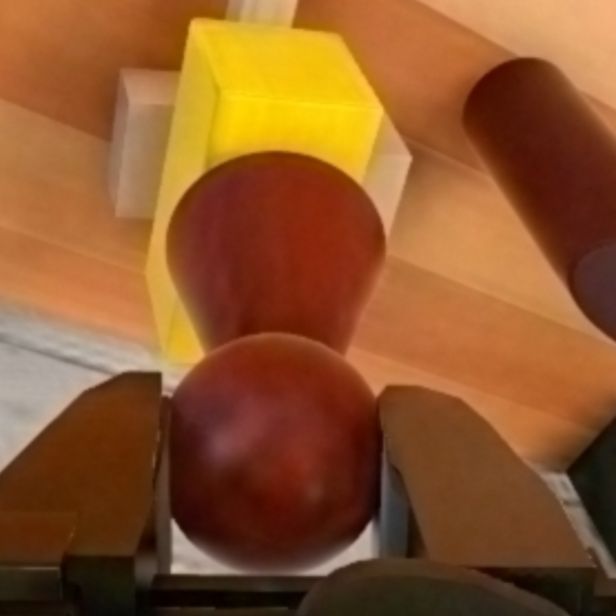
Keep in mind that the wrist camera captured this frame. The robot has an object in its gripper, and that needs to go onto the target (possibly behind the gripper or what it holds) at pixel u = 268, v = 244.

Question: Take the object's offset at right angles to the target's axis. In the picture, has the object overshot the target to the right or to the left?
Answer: It has overshot to the right.
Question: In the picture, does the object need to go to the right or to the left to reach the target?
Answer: It needs to go to the left.
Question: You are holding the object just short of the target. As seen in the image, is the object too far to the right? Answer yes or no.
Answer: Yes
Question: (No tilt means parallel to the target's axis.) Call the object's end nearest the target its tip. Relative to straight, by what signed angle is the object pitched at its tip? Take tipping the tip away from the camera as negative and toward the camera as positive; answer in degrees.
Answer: -11°
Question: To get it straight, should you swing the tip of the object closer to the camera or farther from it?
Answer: closer
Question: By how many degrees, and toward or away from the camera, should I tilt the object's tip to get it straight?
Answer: 11 degrees, toward the camera.
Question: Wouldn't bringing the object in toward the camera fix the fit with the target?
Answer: No
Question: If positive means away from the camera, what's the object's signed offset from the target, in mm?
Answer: -2.7 mm
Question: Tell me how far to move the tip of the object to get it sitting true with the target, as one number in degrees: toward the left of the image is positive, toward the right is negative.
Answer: 10°
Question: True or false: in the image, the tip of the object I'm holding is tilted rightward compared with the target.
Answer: True
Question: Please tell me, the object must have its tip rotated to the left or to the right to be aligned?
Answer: To the left.
